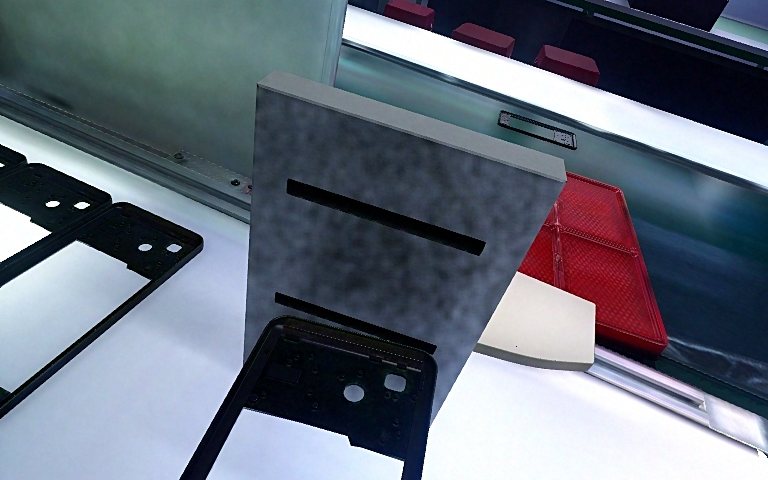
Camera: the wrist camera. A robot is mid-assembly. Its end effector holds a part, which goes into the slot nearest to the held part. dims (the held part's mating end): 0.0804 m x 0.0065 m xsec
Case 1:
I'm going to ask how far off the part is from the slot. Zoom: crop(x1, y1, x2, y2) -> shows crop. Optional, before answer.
crop(160, 140, 500, 480)
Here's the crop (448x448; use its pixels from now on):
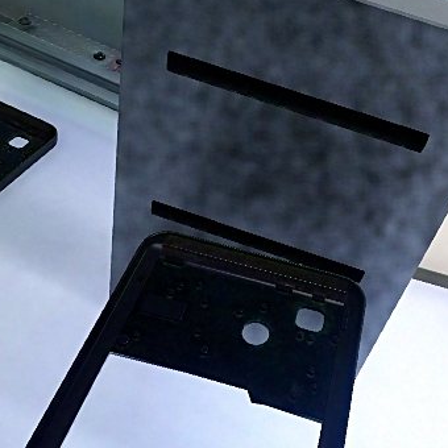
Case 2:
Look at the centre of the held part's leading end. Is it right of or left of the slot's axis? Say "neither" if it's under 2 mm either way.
Right
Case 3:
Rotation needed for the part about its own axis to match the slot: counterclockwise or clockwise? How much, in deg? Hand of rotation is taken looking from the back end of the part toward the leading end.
Clockwise, 5°
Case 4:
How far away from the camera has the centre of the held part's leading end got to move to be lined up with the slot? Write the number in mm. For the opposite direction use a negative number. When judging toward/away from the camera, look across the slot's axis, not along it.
-0.1
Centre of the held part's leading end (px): [257, 258]
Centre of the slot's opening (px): [256, 241]
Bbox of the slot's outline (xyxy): [150, 200, 365, 283]
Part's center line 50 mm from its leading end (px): [212, 386]
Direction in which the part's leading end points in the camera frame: [0.21, -0.58, 0.78]
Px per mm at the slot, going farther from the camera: 1.8
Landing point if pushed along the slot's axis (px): [262, 244]
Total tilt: 1°
